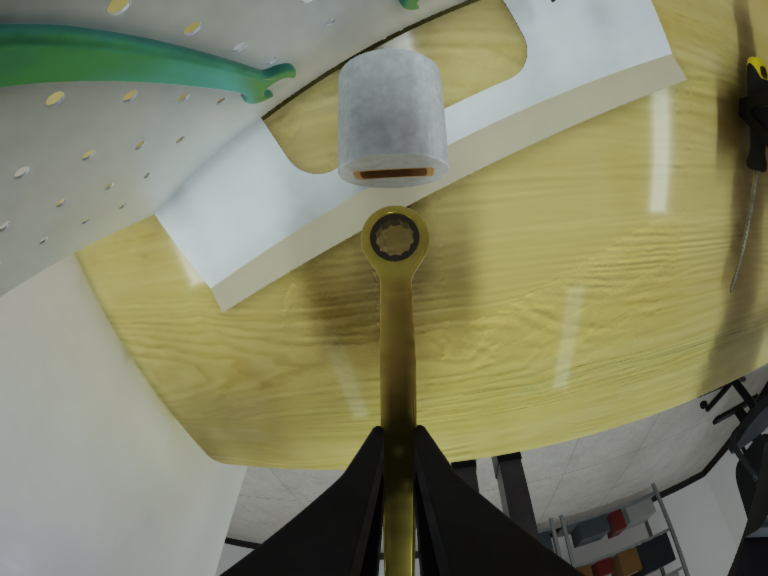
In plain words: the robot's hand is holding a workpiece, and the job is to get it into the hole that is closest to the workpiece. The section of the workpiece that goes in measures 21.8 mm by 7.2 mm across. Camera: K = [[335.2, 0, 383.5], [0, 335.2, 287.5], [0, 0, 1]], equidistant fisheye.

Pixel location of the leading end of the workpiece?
[394, 207]
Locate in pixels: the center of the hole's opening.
[393, 173]
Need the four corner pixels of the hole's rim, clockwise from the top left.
[358, 171], [427, 168], [426, 175], [362, 178]
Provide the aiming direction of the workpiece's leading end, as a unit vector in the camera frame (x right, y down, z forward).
[-0.02, -0.99, 0.12]
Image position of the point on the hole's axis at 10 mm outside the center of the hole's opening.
[394, 201]
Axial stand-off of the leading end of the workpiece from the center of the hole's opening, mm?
12.5 mm
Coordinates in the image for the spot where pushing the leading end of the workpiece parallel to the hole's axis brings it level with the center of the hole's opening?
[393, 171]
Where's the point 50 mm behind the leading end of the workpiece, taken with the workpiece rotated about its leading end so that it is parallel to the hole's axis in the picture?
[399, 359]
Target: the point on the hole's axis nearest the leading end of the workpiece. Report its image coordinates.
[395, 208]
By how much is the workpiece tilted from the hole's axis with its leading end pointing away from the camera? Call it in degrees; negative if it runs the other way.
+8
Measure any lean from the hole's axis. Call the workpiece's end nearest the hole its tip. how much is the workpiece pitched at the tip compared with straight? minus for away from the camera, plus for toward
-8°
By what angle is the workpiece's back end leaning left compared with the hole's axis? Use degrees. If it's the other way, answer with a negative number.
+1
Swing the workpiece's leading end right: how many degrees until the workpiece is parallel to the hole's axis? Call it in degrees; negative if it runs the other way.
-1
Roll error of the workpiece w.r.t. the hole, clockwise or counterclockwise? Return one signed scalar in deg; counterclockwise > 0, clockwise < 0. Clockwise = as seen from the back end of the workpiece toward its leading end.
-1
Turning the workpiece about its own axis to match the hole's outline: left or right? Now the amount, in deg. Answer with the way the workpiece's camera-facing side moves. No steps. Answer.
left, 1°
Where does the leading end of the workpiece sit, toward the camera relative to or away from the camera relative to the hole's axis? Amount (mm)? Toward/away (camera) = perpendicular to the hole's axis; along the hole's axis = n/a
toward, 1.6 mm
